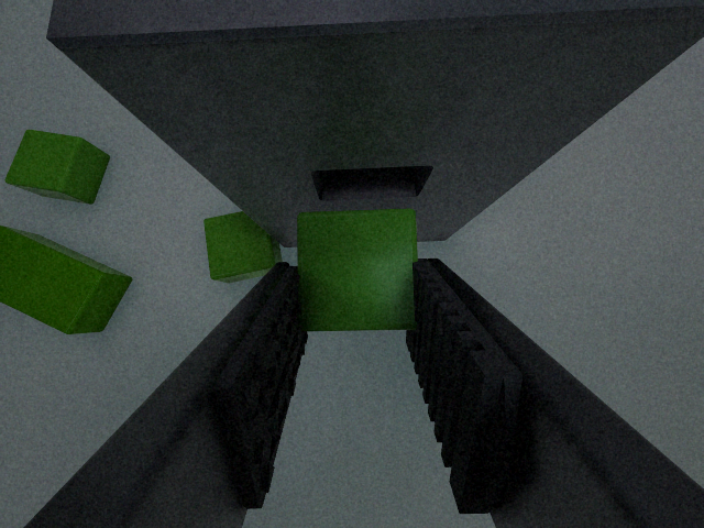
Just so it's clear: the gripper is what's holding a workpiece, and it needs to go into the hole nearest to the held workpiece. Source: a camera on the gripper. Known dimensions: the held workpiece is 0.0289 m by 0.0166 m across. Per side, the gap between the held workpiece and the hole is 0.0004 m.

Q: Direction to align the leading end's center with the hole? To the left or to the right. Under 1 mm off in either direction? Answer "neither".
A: right
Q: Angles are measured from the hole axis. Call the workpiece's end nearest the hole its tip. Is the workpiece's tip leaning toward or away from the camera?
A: It's leaning toward the camera.
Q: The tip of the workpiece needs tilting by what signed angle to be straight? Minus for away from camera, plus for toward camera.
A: -6°
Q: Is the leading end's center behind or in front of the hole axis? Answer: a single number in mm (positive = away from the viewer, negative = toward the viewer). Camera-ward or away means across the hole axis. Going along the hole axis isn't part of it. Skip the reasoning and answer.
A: 1.5
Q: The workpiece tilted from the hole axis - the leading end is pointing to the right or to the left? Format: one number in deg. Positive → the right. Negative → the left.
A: 1
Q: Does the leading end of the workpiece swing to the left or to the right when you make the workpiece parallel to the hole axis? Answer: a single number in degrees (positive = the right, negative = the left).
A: -1
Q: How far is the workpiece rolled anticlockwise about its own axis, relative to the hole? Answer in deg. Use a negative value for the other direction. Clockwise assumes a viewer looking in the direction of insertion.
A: 2
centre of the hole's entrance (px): [370, 185]
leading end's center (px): [356, 217]
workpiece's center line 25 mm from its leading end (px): [358, 310]
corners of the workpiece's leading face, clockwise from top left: [295, 210], [416, 206], [405, 222], [309, 225]
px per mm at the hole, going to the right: 3.7
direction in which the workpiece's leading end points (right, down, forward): [-0.02, -1.00, 0.07]
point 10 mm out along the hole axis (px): [372, 220]
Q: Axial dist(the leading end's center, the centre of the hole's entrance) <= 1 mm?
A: no
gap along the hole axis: 8.1 mm
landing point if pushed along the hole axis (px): [355, 188]
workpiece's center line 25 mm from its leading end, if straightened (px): [360, 311]
